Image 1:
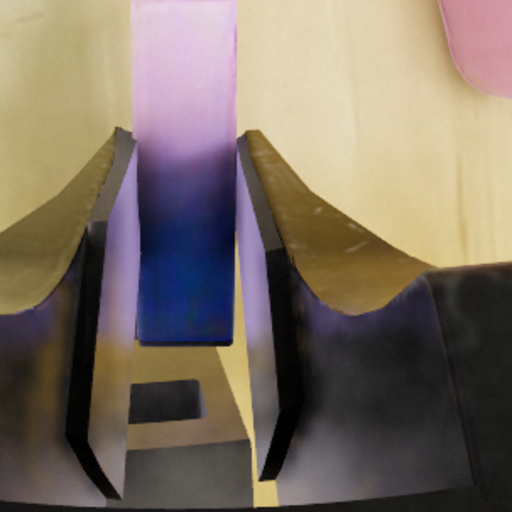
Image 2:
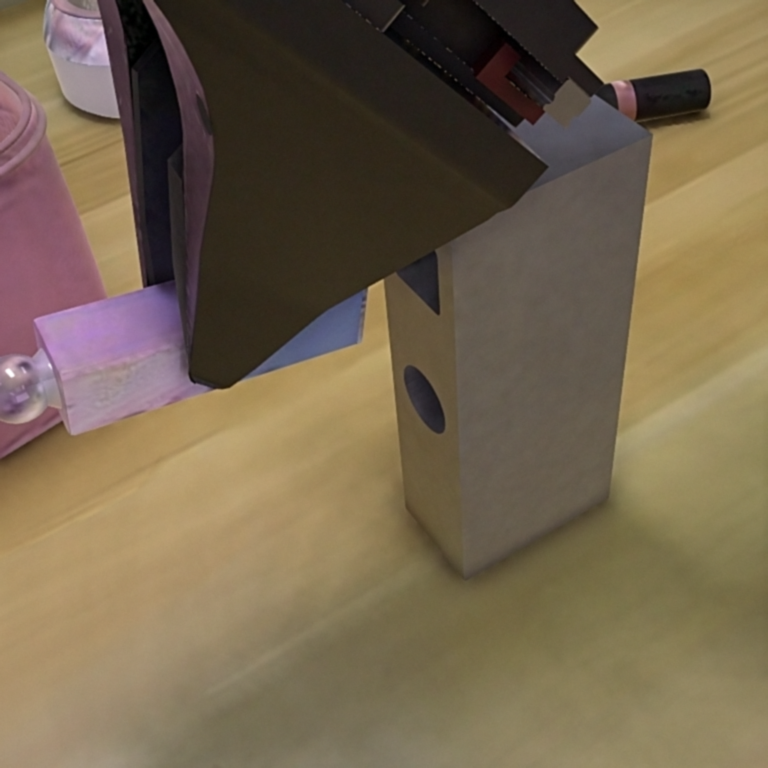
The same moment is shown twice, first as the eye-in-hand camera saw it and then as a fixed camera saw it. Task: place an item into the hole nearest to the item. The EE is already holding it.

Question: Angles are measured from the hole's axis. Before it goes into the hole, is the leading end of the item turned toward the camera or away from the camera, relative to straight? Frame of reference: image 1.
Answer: away
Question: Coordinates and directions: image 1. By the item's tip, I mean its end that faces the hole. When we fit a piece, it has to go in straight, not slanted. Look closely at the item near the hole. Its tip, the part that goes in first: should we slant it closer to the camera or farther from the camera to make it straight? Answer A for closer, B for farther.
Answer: A
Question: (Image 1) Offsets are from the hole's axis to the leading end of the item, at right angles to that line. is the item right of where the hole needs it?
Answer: yes
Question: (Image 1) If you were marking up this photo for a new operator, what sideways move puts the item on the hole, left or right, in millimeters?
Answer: Left, 7.2 mm
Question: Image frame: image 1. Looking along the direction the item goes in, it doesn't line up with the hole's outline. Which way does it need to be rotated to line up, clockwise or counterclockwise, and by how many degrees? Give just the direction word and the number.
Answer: counterclockwise 5
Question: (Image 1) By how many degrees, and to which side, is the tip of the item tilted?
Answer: 3° to the left
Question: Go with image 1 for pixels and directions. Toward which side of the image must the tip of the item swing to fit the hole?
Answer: Right
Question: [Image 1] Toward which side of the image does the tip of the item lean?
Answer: Left
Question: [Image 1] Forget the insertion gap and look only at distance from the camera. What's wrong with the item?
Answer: Too far from the camera.
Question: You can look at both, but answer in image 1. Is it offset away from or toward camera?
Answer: Away
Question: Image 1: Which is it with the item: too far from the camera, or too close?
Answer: Too far from the camera, 6.4 mm.
